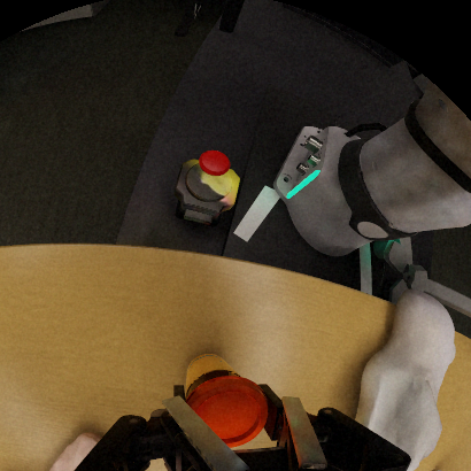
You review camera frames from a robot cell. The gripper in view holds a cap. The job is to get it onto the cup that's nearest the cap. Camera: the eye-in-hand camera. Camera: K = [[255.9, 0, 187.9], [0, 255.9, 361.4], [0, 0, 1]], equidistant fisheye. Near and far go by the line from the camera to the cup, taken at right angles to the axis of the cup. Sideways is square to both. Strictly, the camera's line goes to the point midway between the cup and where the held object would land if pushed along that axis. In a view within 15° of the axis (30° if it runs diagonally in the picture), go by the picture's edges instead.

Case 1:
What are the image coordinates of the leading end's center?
(225, 412)

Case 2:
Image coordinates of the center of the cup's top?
(219, 400)

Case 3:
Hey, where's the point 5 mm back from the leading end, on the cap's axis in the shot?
(227, 417)

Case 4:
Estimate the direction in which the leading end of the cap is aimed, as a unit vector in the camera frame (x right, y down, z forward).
[-0.08, -0.45, 0.89]

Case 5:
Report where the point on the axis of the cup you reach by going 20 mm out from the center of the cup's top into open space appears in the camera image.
(226, 413)

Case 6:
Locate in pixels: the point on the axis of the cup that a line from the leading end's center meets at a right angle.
(225, 412)

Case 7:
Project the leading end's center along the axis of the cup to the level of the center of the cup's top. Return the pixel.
(219, 400)

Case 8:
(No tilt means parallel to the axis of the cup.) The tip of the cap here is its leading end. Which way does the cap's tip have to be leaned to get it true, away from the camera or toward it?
Away

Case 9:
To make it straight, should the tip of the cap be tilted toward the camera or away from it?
The tip should be tilted 11° away from the camera.

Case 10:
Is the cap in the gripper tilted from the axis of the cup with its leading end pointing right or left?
Right
